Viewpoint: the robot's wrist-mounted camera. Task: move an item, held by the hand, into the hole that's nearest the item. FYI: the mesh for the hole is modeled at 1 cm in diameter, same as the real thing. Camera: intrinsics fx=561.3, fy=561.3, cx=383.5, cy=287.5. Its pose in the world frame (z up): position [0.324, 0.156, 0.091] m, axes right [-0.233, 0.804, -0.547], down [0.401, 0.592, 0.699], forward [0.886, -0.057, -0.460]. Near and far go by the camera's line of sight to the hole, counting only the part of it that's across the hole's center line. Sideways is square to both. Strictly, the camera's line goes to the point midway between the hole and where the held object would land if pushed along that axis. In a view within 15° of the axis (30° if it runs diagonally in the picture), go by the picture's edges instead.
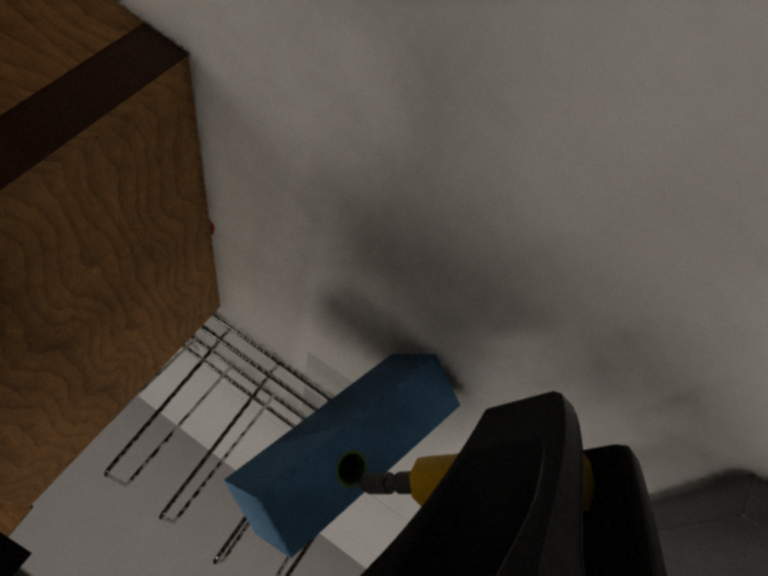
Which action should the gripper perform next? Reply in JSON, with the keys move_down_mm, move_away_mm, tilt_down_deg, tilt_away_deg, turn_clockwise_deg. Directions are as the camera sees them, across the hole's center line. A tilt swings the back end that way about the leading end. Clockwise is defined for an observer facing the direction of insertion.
{"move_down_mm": -3.4, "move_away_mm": 5.5, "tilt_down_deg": 12, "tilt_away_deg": -1, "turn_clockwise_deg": 0}
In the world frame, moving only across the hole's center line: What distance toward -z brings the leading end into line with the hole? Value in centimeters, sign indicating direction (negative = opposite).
0.51
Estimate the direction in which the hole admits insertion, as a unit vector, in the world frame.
[0.90, -0.44, 0.00]
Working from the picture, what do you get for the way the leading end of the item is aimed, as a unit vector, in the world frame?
[0.90, -0.39, 0.20]
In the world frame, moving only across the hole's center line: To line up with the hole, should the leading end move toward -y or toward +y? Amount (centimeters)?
+y, 0.36 cm
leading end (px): (360, 483)
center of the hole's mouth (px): (351, 468)
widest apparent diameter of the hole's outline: 32 px
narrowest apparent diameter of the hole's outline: 25 px
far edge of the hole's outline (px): (363, 472)
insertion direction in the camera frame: [-0.56, 0.10, 0.82]
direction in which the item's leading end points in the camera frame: [-0.63, 0.27, 0.73]
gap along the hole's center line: 1.59 cm
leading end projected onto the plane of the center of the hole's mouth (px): (334, 474)
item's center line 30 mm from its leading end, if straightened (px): (422, 505)
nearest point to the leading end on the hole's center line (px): (378, 477)
